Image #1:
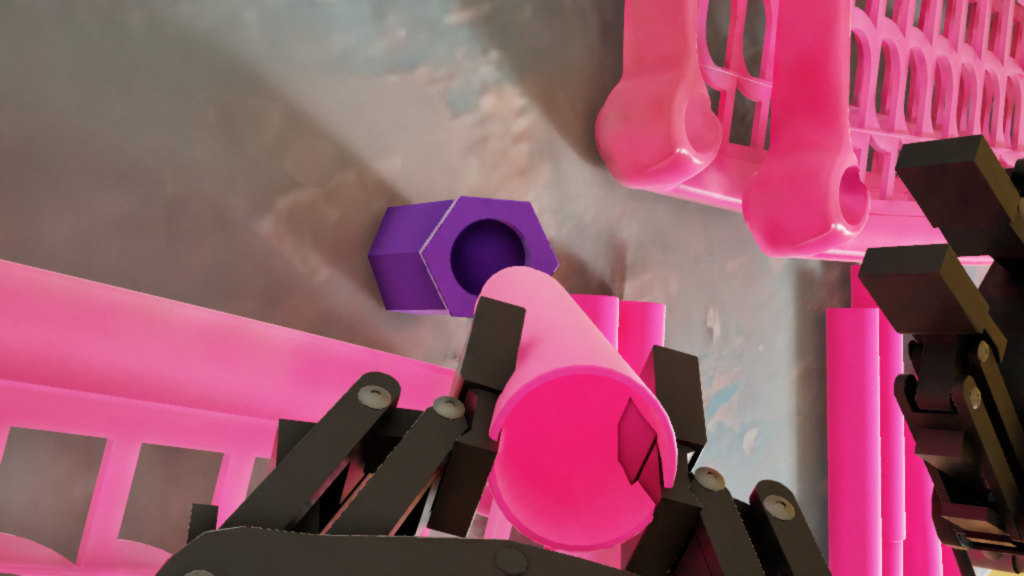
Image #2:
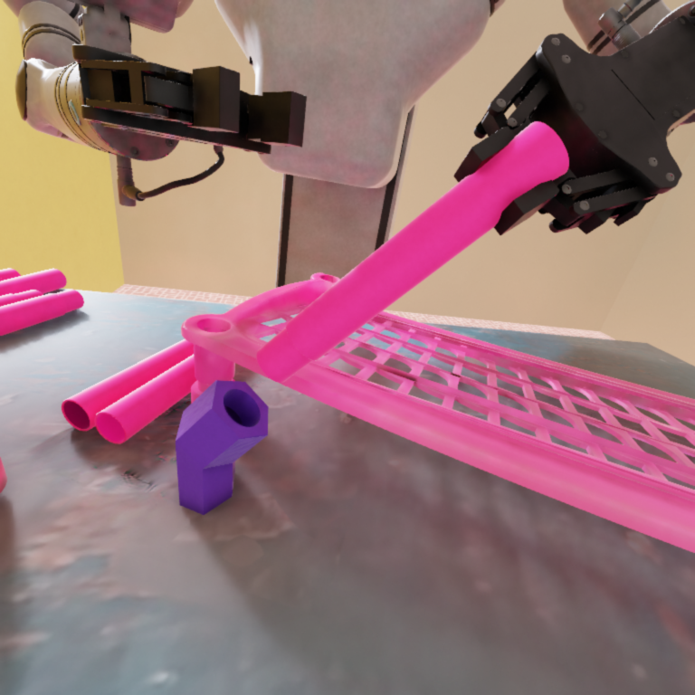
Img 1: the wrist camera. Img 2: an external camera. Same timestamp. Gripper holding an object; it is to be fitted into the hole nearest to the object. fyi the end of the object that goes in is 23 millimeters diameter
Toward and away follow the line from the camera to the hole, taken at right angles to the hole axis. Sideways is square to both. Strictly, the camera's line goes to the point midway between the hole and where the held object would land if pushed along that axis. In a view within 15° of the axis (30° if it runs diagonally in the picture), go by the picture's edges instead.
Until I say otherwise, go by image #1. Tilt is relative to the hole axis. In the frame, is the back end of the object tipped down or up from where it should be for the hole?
down
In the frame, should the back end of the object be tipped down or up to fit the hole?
up
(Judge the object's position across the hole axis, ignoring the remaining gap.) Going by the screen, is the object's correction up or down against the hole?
The correction is up on the screen.
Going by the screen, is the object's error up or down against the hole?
The error is down on the screen.
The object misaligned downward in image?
Yes
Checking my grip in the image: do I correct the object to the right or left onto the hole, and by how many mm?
Left, 5.7 mm
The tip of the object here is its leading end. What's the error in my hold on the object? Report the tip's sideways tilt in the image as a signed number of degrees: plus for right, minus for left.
3.5°
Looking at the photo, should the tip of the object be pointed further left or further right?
It should be pointed further left.
